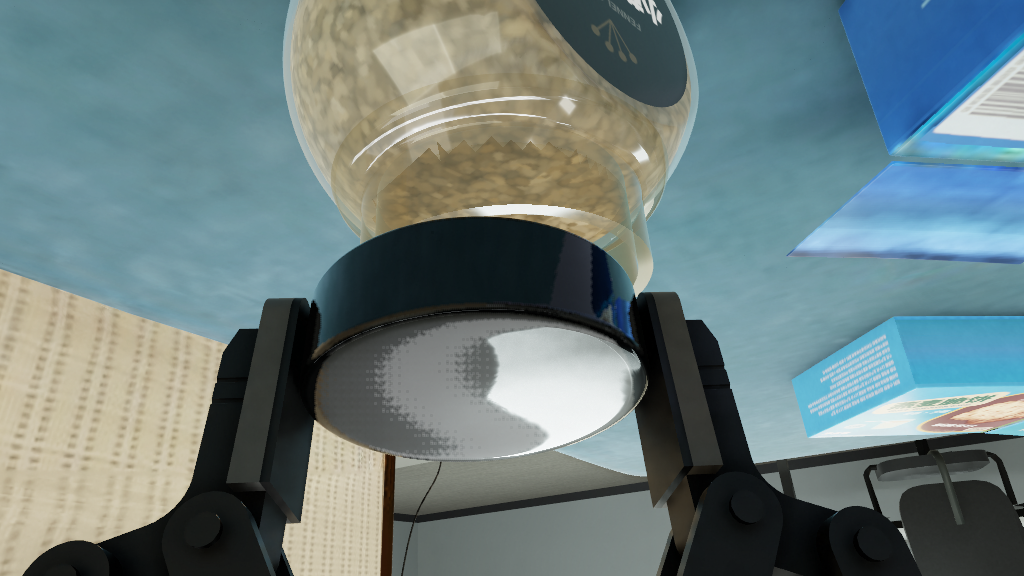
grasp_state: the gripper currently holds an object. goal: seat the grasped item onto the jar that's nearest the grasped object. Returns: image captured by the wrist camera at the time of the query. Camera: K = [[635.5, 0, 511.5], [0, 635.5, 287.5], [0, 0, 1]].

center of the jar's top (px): (506, 285)
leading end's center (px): (476, 320)
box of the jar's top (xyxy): [359, 205, 652, 339]
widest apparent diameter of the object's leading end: 323 px
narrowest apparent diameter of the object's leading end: 177 px
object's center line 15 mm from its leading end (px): (477, 385)
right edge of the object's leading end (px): (633, 313)
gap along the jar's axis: 7 mm
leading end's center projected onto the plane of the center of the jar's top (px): (475, 291)
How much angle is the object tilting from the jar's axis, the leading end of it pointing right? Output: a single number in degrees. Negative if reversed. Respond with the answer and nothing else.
0
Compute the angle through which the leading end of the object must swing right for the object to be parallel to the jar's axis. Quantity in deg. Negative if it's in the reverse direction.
0
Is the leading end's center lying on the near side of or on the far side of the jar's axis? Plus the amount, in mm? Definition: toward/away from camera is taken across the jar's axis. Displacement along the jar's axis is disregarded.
far side, 2 mm
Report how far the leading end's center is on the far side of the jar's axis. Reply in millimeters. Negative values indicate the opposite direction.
2
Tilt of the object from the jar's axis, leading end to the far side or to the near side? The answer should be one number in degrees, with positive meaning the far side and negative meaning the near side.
9
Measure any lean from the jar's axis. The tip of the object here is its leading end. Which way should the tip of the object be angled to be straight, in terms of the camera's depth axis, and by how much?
Toward the camera, 9°
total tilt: 9°
